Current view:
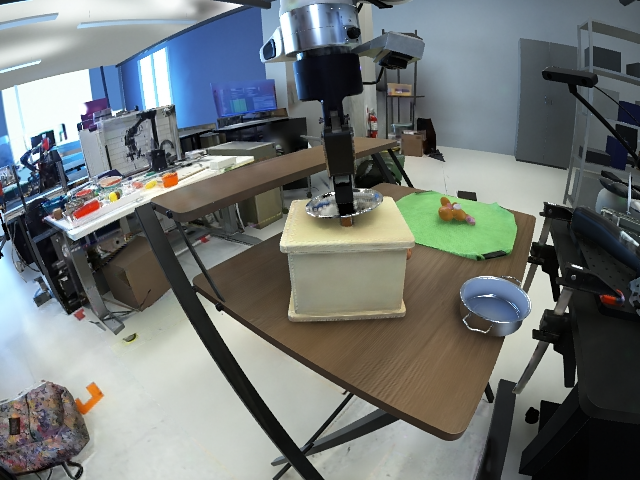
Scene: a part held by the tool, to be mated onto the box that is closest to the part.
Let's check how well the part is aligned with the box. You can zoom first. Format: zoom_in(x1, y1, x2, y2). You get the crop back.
zoom_in(190, 60, 480, 350)
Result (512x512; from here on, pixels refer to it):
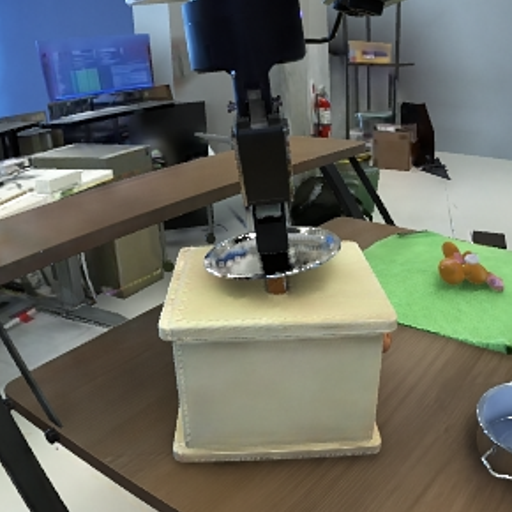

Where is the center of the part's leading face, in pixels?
(272, 253)

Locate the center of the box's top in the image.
(273, 276)

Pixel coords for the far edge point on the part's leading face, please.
(271, 234)

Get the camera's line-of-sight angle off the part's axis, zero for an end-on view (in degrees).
70

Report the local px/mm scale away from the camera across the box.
0.5

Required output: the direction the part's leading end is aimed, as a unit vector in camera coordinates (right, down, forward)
[0.17, 0.88, 0.44]

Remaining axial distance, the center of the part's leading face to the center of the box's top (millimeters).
17.4 mm

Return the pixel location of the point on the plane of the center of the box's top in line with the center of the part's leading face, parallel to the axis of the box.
(272, 276)

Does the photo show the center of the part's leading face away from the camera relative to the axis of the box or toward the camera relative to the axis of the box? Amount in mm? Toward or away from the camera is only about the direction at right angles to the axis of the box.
Unclear from this view: somewhere between 3.0 mm toward and 11.0 mm away. I'd look again from closer, or from another side.

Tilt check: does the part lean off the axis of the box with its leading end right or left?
right
